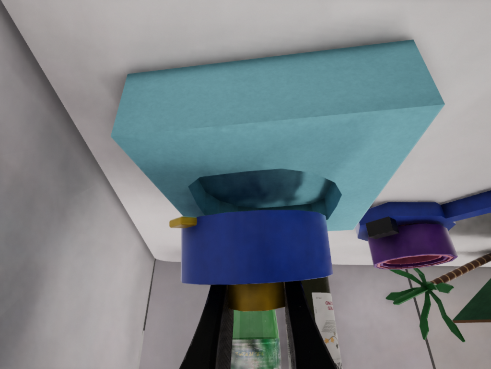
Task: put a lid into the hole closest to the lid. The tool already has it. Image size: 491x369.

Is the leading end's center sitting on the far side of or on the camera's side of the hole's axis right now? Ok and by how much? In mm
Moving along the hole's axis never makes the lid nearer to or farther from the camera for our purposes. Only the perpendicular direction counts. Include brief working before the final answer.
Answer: Leading end at (252, 222), hole at (268, 205)
Gap along the axis ≈ 8.4 mm
Pushed straight in, it lands at (252, 206)
Its miss has a component of 0.9 px away from the camera
Scale that way ≈ 0.76 px/mm
Offset = 0.9 / 0.76 = 1.2 mm
Answer: far side, 1.2 mm

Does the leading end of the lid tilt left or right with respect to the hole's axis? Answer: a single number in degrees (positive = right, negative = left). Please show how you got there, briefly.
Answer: Leading end at (252, 222)
30 mm back along its center line: (256, 284)
If it were straight, that would be at (254, 284)
The difference has a component of 1.2 px right
At about 2.13 px/mm, that's 1.2 / 2.13 = 0.6 mm
Its tail end leans asin(0.6 / 30) = 1° that way, so its leading end points left
Answer: -1

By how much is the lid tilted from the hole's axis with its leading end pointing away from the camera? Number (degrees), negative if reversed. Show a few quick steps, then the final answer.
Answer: If it were straight, the lid would be seen about 70° from end-on
It's seen about 83° from end-on
Its tail end leans 83 - 70 = 13° away from the camera, so its leading end points towards the camera
Answer: -13
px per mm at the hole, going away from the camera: 0.8
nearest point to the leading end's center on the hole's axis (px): (269, 220)
